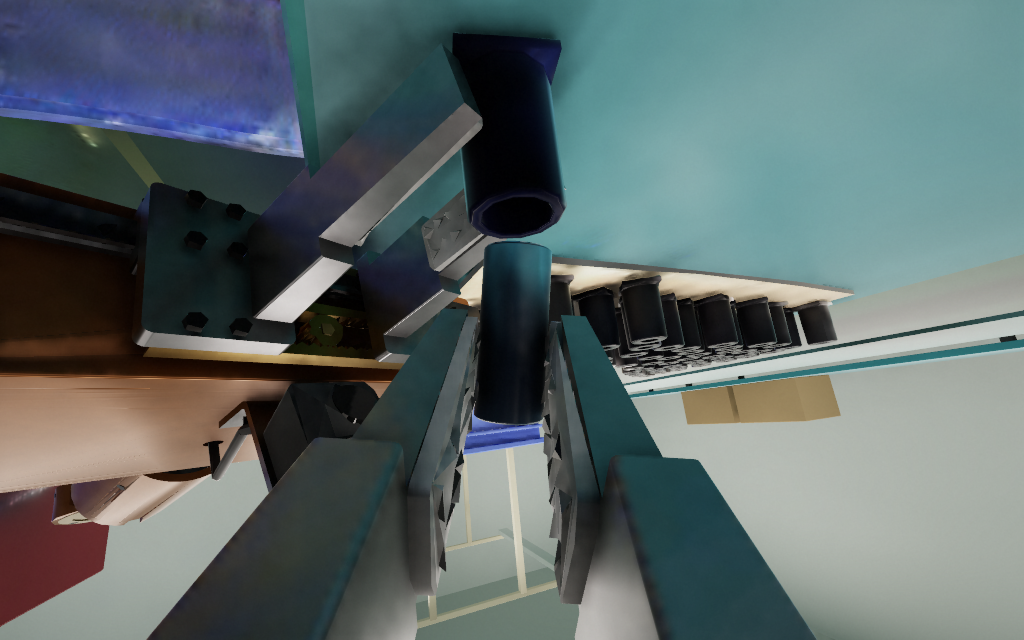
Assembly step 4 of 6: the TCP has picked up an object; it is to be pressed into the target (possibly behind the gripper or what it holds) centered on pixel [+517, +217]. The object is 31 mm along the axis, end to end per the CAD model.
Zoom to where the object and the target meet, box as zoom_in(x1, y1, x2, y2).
zoom_in(350, 170, 690, 510)
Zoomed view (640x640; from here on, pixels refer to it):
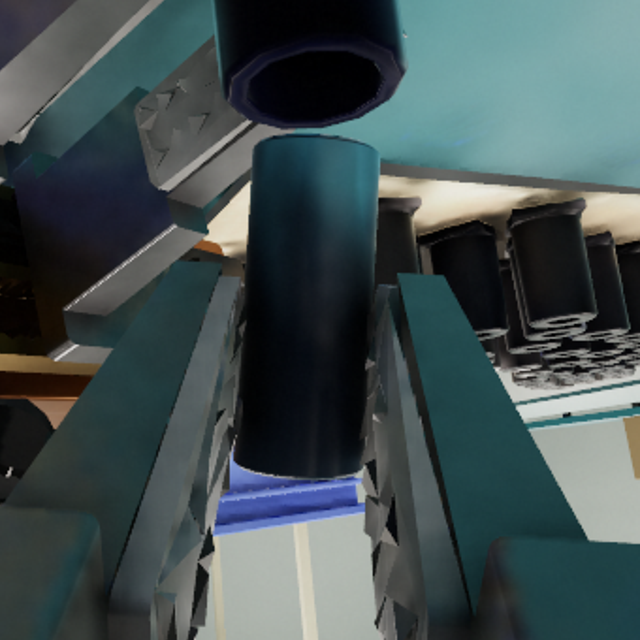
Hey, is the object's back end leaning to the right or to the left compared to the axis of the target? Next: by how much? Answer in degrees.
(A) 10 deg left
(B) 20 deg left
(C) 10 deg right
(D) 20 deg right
A
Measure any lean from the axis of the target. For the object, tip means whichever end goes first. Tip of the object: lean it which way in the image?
Left
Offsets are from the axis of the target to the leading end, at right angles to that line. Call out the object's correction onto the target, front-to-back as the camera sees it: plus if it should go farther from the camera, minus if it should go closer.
+1.1 mm
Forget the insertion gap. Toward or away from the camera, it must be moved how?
Away from the camera
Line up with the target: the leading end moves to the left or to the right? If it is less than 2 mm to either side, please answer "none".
none
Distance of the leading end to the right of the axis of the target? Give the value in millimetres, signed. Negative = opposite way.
-0.5
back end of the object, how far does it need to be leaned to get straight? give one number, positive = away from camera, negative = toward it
-10°
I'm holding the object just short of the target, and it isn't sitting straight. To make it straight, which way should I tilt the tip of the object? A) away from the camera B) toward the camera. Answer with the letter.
A
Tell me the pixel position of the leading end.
x=316, y=148
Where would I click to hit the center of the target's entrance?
x=314, y=89
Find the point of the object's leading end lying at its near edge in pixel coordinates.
x=312, y=131
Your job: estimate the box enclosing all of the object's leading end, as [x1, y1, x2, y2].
[253, 131, 380, 163]
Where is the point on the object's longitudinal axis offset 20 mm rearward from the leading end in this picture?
x=304, y=352
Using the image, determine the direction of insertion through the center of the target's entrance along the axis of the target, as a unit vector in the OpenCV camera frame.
[-0.10, -0.97, 0.24]
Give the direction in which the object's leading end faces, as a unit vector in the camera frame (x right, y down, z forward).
[0.06, -1.00, 0.06]
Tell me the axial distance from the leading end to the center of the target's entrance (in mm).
7.0 mm
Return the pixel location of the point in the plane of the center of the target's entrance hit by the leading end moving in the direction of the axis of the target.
x=309, y=85
